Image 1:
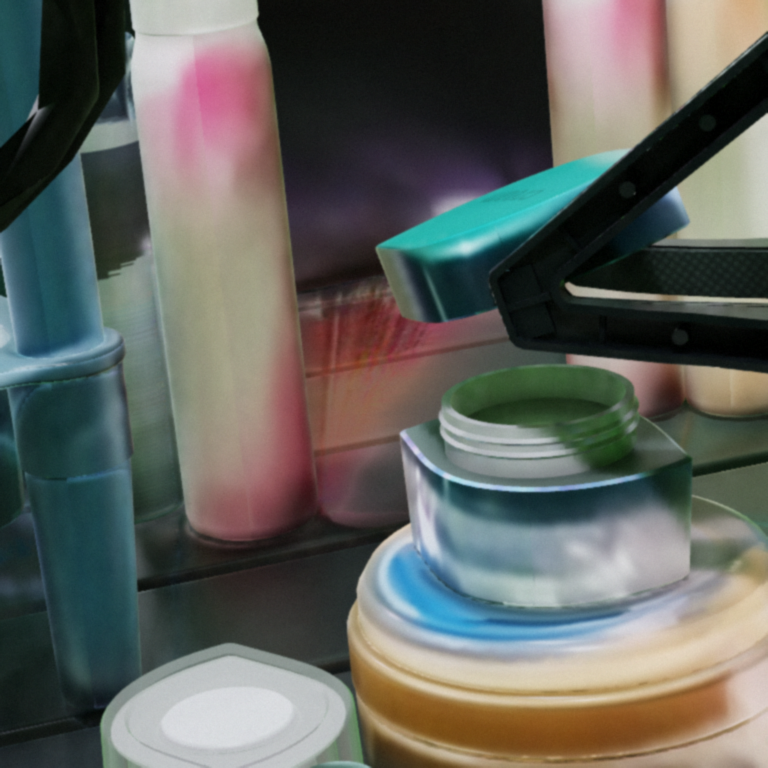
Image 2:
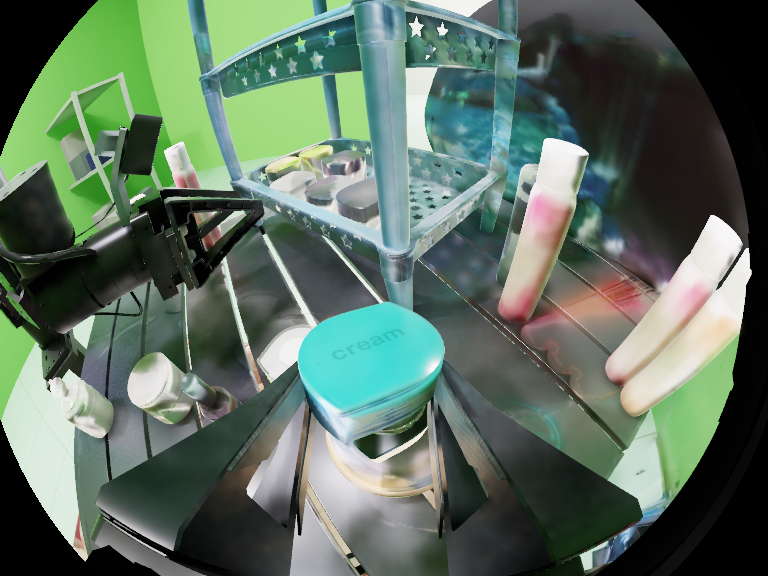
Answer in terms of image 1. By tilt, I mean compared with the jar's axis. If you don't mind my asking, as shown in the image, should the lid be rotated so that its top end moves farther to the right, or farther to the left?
Its top end should move 18° farther to the right.
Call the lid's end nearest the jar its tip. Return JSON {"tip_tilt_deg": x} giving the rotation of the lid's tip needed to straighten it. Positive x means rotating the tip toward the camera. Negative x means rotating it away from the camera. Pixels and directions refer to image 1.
{"tip_tilt_deg": -9}
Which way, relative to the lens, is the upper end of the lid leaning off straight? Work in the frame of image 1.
Away from the lens
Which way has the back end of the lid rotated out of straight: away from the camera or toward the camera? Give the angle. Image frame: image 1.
Away from the camera, 9°
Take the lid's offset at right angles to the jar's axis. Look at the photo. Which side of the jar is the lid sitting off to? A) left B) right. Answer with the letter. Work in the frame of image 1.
B
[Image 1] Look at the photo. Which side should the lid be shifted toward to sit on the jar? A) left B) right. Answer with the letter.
A
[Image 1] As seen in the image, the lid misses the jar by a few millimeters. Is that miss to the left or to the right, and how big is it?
To the right, 2 mm
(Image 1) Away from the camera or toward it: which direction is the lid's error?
Toward the camera.
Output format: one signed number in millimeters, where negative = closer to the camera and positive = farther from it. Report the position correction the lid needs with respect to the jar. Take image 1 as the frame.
4
